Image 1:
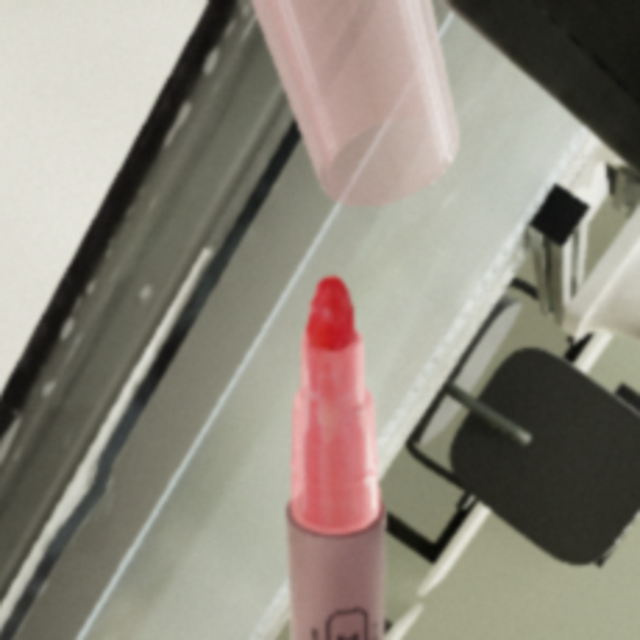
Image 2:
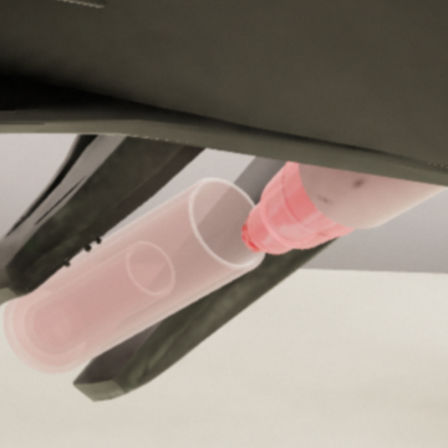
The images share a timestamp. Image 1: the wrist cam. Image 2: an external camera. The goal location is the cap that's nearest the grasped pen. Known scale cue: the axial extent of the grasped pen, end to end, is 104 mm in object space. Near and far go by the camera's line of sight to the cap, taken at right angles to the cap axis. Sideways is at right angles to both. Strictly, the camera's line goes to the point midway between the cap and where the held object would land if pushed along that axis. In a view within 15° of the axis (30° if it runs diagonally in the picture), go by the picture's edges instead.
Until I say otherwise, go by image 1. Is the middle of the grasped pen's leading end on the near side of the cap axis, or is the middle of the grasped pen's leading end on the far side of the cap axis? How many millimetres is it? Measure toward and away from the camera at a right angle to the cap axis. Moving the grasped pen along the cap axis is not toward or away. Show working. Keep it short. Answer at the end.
Image 1: leading end at x=332, y=277, cap at x=388, y=158
Image 2: leading end at x=251, y=239, cap at x=228, y=223
Let g be the gap along the axis, d the offset away from image 1's camera, and s the offset to the right in image 1
s ≈ -8.2 mm
In image 1 it looks 7.9 mm out along the axis: 0.84 g - 0.54 d - 0.03 s = 7.9
In image 2 it looks 2.8 mm across the axis (down is positive): 0.89 d - 0.45 s = 2.8
Solving: g = 8.5 mm, d = -1.0 mm
So: near side, 1.0 mm

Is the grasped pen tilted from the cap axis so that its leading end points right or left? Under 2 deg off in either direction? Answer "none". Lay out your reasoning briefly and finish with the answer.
Leading end at x=332, y=277
30 mm back along its center line: x=337, y=536
If it were straight, that would be at x=409, y=478
The difference has a component of 83.4 px left
At about 8.58 px/mm, that's 83.4 / 8.58 = 9.7 mm
Its rear end leans asin(9.7 / 30) = 19° that way, so its leading end points right
So: right

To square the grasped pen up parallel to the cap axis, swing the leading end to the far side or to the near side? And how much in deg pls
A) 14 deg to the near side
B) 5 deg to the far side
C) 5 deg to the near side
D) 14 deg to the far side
A
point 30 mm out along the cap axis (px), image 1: x=458, y=398
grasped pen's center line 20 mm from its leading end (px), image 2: x=323, y=189
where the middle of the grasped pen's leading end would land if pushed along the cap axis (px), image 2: x=203, y=266
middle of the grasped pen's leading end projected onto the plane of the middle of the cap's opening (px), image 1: x=302, y=199

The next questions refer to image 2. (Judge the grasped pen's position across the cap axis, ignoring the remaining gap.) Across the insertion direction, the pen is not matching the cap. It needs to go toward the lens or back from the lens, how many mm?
Back from the lens, 7.7 mm.

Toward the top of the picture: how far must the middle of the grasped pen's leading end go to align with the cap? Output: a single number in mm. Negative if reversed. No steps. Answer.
+2.9

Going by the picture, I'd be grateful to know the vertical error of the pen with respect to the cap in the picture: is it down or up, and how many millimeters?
Down, 2.9 mm
